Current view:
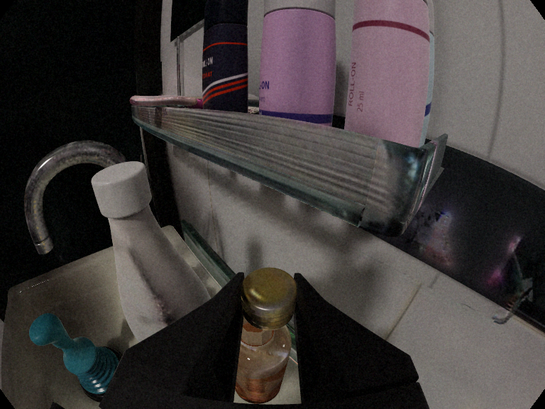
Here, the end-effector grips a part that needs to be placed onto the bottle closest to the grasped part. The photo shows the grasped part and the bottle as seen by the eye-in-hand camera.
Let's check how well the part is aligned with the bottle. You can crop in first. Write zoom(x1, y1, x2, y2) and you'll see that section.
zoom(210, 230, 320, 340)
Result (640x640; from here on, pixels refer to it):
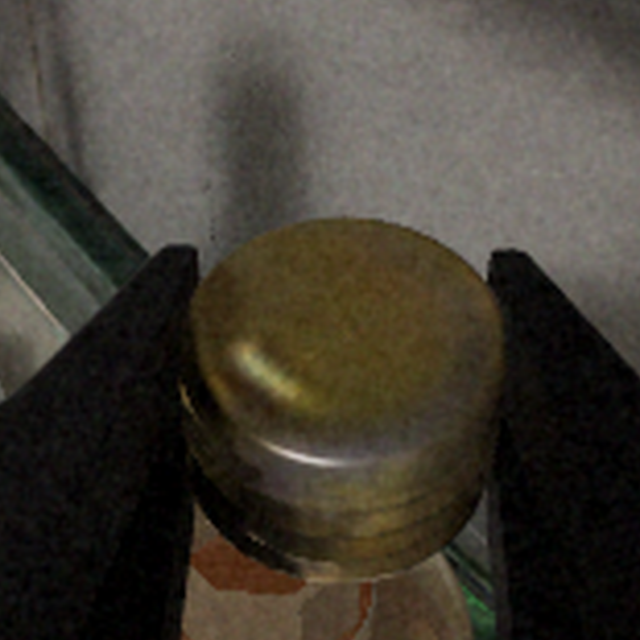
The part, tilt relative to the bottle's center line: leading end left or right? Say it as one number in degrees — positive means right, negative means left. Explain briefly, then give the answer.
Leading end at [337, 449]
10 mm back along its center line: [340, 387]
If it were straight, that would be at [338, 379]
The difference has a component of 0.8 px right
At about 12.44 px/mm, that's 0.8 / 12.44 = 0.1 mm
Its top leans asin(0.1 / 10) = 1° that way, so its leading end points left
Answer: -1
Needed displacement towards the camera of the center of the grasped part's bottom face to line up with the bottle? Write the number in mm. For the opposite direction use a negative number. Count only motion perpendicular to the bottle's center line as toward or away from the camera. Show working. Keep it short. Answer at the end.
Leading end at [337, 449], bottle at [259, 519]
Gap along the axis ≈ 17.3 mm
Pushed straight on, it lands at [335, 548]
Its miss has a component of 29.7 px towards the camera
Scale that way ≈ 8.51 px/mm
Offset = 29.7 / 8.51 = 3.5 mm
Answer: -3.5
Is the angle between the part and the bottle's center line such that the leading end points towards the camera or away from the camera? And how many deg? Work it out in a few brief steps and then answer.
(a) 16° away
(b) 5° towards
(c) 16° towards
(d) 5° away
If it were straight, the part would be seen about 35° from end-on
It's seen about 30° from end-on
Its top leans 35 - 30 = 5° towards the camera, so its leading end points away from the camera
Answer: d
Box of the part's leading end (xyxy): [185, 329, 488, 582]
